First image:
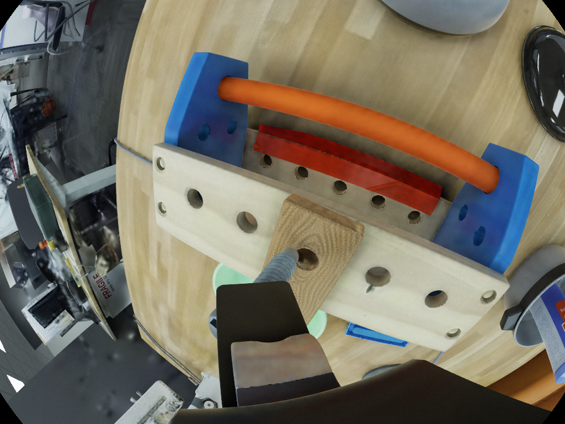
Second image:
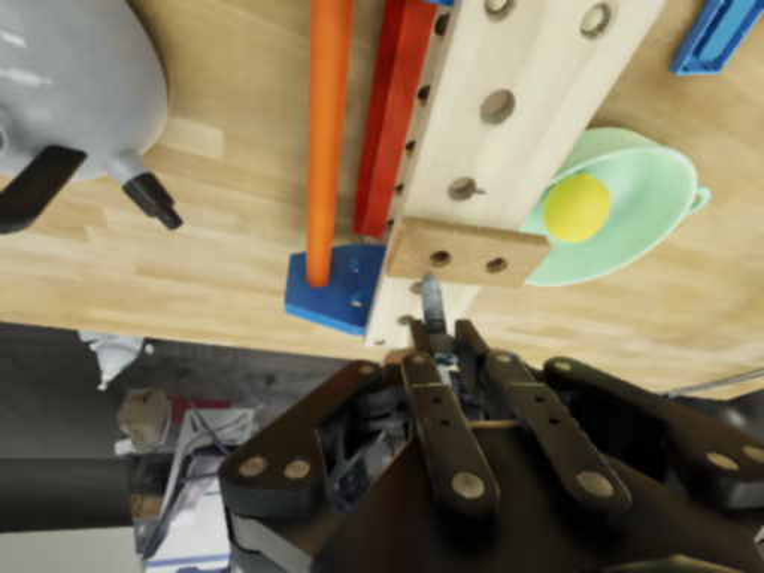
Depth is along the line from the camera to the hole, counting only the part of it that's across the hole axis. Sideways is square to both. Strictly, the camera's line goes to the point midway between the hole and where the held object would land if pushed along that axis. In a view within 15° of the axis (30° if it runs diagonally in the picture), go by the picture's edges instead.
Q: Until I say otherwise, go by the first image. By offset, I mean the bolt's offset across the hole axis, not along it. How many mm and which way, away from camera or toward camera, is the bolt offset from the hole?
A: 4.6 mm toward the camera.

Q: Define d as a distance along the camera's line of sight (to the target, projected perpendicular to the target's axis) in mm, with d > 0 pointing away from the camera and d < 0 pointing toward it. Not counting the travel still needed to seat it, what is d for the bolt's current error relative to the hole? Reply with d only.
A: -4.6

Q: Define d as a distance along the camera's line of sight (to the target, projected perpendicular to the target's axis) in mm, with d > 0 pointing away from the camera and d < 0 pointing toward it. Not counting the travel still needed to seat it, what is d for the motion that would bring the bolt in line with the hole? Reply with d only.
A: 4.6

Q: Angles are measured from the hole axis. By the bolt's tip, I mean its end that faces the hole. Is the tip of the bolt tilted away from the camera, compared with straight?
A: Yes

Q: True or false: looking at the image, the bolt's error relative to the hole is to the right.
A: False

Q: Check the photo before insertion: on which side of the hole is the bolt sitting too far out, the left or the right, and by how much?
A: The left, 7.4 mm
